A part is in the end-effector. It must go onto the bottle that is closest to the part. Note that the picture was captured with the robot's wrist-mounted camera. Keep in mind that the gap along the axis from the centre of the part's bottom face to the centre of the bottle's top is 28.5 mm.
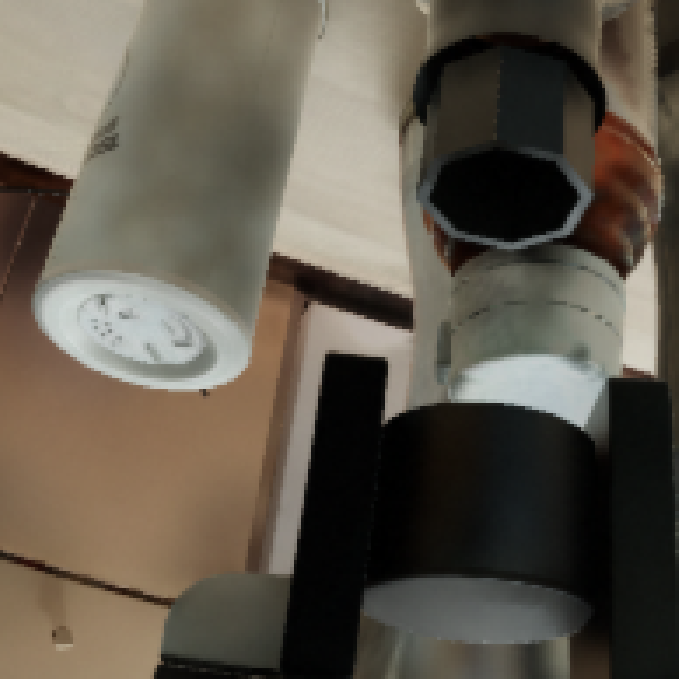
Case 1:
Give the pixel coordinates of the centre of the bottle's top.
[503, 198]
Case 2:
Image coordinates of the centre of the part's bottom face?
[486, 450]
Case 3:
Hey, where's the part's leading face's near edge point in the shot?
[490, 400]
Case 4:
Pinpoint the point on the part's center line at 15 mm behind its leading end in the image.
[477, 570]
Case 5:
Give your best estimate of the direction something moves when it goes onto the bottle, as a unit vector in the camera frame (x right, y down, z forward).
[0.09, -0.71, 0.70]
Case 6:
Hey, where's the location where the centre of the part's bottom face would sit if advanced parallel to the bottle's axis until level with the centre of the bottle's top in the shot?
[500, 254]
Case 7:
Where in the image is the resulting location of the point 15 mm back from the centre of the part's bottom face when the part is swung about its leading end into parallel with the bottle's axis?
[477, 569]
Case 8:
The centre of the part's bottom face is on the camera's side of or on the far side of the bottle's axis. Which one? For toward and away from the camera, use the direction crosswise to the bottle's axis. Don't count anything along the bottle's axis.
Far side
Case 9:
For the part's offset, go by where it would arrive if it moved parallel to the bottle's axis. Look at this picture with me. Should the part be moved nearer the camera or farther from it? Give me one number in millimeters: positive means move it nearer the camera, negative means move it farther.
+12 mm
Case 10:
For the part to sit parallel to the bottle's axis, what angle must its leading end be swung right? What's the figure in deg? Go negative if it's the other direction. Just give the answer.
0
